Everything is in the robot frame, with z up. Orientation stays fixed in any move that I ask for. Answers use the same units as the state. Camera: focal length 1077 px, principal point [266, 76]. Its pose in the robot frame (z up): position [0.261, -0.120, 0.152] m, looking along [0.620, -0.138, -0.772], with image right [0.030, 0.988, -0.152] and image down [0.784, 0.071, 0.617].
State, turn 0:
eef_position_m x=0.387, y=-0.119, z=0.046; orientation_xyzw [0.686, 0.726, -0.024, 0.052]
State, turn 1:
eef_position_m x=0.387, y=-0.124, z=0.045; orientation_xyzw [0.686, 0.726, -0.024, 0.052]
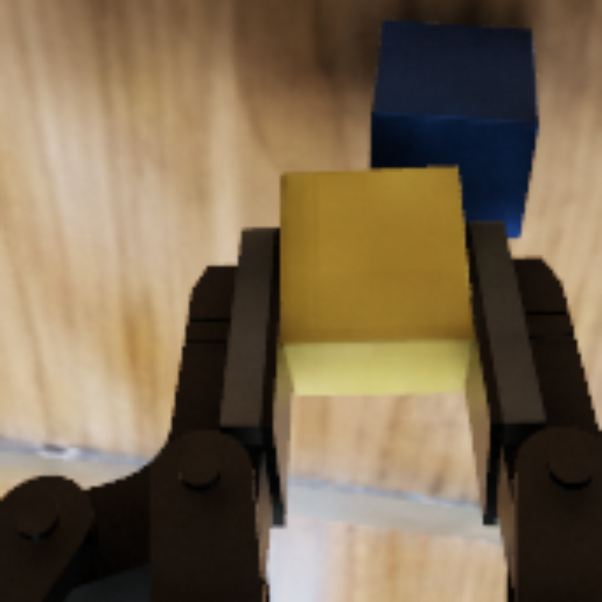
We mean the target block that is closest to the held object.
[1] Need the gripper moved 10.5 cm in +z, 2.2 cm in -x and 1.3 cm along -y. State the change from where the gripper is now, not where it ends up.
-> x=-0.022, y=-0.013, z=0.105
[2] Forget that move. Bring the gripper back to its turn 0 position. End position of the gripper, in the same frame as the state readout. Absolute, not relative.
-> x=0.387, y=-0.119, z=0.046
